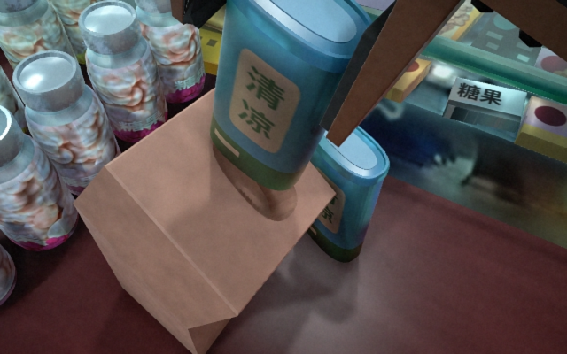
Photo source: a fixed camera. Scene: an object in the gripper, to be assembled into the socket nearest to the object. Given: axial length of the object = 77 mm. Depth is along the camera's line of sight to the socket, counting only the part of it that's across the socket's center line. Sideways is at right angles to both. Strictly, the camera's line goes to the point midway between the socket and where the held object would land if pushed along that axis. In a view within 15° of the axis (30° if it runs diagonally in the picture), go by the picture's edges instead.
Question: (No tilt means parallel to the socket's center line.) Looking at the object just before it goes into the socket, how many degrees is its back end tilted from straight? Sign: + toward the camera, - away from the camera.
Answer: +17°
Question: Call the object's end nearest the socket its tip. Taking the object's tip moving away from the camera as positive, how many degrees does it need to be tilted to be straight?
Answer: -17°
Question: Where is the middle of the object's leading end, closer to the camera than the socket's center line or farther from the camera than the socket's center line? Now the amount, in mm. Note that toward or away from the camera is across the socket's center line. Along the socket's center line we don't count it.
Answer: 0.0 mm
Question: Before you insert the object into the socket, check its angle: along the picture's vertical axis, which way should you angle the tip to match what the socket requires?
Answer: Up
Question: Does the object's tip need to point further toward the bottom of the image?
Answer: No
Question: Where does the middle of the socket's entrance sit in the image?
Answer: (256, 172)
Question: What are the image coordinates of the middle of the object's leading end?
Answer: (256, 150)
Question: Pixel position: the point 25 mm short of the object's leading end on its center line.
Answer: (267, 114)
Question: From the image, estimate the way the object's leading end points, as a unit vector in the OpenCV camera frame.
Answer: [-0.19, 0.42, 0.89]
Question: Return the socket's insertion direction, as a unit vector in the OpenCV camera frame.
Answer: [-0.56, 0.34, 0.75]
